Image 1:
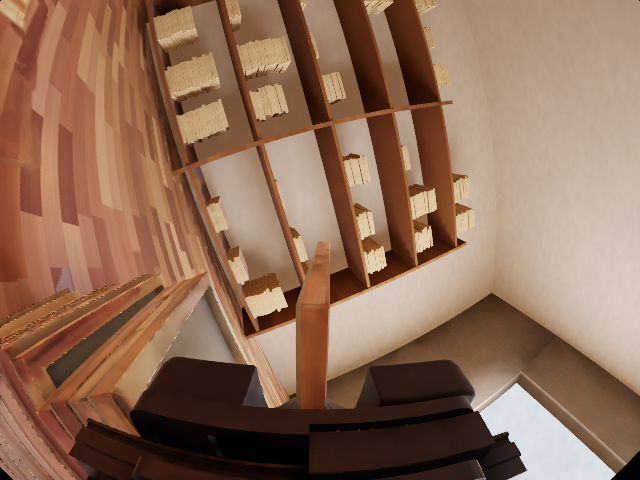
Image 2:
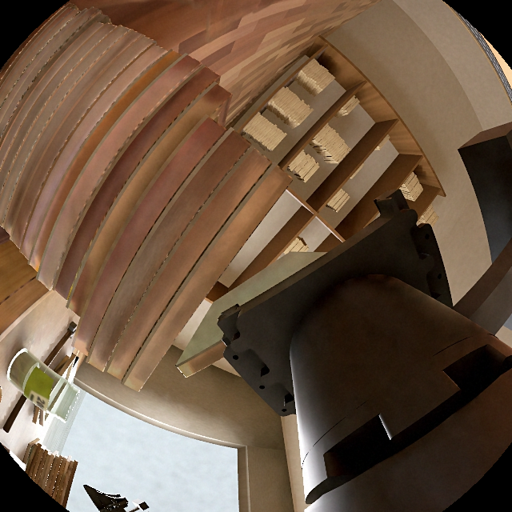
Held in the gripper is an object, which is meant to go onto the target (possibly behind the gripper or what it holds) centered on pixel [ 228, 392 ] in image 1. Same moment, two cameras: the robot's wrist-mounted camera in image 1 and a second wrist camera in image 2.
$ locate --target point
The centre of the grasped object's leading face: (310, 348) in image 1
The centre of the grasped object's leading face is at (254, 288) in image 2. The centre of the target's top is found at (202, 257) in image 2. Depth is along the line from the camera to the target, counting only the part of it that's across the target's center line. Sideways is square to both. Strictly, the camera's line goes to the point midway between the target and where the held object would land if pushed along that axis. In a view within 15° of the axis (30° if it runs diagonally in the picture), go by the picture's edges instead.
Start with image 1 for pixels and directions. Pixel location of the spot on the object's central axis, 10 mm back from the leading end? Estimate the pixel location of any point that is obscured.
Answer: (322, 348)
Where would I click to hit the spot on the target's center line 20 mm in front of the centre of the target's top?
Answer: (251, 385)
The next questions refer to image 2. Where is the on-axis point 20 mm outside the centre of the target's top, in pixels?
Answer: (218, 268)
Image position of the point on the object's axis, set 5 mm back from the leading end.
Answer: (256, 291)
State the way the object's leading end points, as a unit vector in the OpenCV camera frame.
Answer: [-0.55, -0.83, -0.05]
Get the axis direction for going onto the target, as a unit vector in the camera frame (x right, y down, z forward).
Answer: [-0.77, -0.56, -0.30]
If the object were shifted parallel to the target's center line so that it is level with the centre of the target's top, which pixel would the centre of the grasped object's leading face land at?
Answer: (202, 253)
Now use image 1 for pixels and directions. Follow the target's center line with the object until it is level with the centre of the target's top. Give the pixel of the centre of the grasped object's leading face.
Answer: (231, 376)
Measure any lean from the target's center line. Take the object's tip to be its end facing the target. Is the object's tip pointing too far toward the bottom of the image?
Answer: No
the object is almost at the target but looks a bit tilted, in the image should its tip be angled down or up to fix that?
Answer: its tip should be angled down.
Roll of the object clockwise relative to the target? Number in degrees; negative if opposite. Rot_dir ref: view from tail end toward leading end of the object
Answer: 1
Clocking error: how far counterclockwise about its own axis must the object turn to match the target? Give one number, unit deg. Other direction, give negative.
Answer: 1
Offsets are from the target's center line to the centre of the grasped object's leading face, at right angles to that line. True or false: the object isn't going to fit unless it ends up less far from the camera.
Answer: True
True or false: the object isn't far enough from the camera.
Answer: False
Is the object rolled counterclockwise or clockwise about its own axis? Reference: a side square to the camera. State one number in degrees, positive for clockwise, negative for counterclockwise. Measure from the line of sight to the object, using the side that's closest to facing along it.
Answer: -29
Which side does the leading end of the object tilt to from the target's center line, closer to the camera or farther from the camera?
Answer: farther
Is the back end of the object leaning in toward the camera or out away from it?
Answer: toward
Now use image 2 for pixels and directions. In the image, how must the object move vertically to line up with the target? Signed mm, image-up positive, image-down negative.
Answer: -4 mm
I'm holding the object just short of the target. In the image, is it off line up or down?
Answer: up
